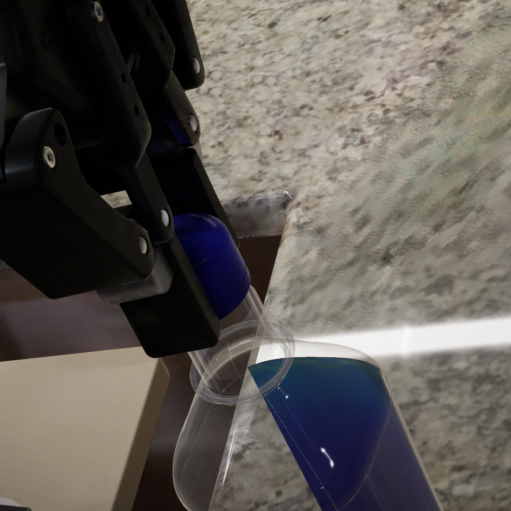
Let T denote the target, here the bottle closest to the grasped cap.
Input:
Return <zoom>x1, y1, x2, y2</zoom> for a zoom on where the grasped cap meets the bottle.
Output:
<zoom>130, 220, 300, 390</zoom>
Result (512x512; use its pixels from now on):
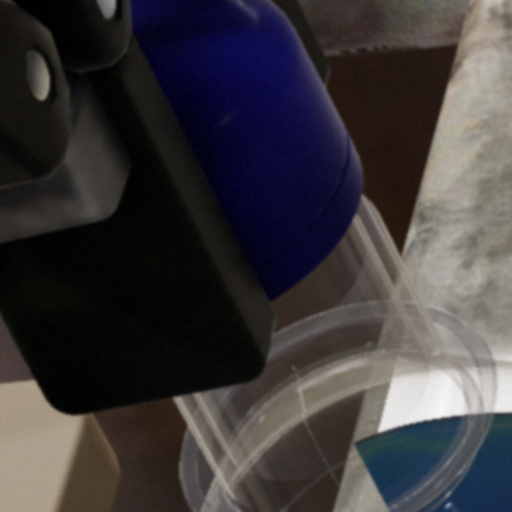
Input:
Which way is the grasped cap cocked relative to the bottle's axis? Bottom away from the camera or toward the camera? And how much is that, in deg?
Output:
toward, 2.9°
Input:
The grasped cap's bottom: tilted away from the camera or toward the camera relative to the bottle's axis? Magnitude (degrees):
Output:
toward, 2.9°
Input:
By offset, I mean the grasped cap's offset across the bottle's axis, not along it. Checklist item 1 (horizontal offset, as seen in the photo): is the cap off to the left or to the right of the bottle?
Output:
Left
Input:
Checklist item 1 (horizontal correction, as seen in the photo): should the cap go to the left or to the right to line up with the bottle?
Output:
Right
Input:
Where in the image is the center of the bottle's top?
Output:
[258, 272]
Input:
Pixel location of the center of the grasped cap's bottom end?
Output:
[209, 226]
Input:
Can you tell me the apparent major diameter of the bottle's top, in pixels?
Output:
269 px
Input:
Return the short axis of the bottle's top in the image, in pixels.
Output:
168 px
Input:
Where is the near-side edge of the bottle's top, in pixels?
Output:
[298, 350]
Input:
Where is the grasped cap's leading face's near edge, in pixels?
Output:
[254, 313]
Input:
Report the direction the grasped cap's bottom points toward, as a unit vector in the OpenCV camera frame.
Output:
[0.34, 0.75, 0.57]
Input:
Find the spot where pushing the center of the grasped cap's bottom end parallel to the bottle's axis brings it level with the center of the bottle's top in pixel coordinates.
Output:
[237, 280]
